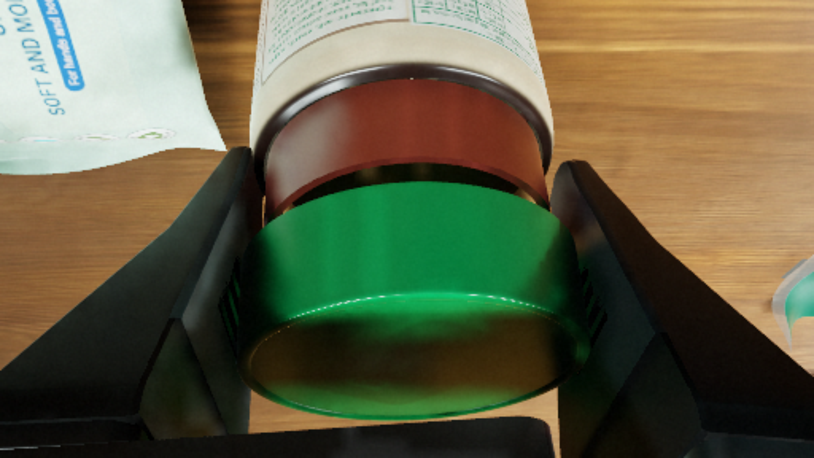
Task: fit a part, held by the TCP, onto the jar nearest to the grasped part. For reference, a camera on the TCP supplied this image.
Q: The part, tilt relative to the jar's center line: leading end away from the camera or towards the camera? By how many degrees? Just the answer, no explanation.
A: 1.9 deg towards

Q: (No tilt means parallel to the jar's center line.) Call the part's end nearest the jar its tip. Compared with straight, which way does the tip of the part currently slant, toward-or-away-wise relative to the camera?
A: Toward the camera

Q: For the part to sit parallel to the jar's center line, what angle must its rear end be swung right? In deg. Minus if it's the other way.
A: 0.9
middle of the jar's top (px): (409, 247)
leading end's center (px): (409, 274)
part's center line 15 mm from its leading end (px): (413, 343)
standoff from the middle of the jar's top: 5.0 mm
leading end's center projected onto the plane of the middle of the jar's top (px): (407, 253)
